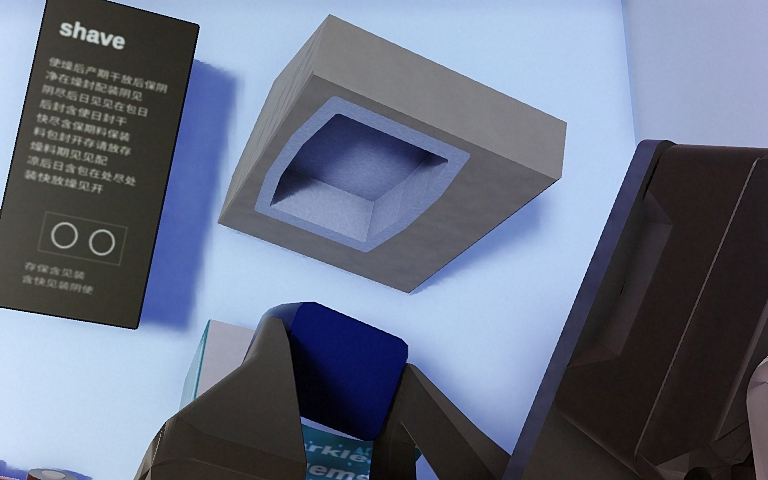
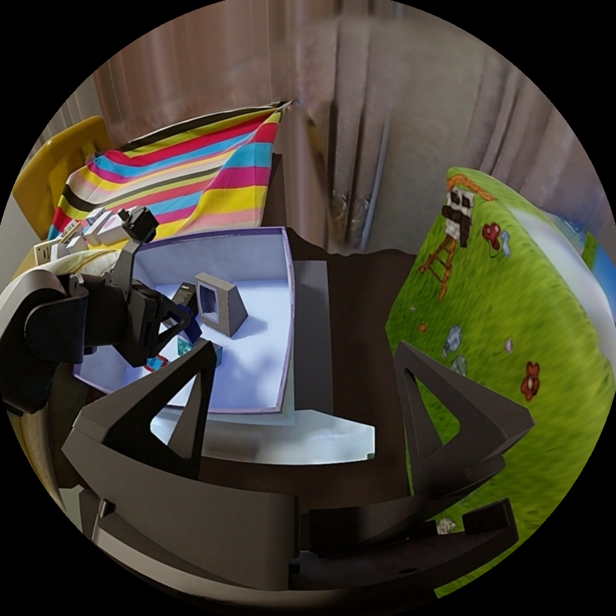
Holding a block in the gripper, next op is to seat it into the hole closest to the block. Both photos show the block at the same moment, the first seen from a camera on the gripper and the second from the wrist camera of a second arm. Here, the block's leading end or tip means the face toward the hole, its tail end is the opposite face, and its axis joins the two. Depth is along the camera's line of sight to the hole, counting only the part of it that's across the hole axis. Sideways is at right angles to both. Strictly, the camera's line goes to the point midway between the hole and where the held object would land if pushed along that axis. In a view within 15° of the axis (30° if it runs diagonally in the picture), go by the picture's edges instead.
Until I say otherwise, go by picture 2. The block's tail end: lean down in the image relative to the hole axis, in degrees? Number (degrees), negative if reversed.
+8.4

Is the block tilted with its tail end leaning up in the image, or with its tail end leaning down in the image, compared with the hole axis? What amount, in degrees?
8.4° down

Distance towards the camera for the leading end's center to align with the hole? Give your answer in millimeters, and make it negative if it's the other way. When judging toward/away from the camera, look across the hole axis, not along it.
-1.7

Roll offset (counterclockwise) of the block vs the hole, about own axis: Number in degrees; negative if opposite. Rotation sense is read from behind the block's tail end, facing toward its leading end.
+1.7

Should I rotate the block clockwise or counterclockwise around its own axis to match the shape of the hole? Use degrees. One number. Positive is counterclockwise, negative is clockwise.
-1.7

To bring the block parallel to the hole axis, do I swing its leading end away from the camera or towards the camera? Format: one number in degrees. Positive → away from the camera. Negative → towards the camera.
+14.0

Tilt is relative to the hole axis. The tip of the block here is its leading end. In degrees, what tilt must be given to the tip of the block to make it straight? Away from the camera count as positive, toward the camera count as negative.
+14.0°

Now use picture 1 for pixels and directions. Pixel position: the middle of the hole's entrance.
[352, 185]

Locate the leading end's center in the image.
[331, 325]

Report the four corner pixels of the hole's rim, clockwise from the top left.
[327, 108], [457, 163], [371, 245], [261, 203]

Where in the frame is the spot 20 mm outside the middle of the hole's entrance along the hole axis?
[336, 250]

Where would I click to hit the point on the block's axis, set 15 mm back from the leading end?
[308, 383]

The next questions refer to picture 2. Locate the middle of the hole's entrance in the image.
[208, 303]

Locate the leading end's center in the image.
[191, 318]

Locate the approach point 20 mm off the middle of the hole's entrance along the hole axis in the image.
[199, 309]

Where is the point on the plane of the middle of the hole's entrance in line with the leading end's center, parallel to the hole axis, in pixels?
[209, 304]

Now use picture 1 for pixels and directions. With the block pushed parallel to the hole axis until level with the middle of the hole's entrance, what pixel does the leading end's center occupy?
[362, 191]
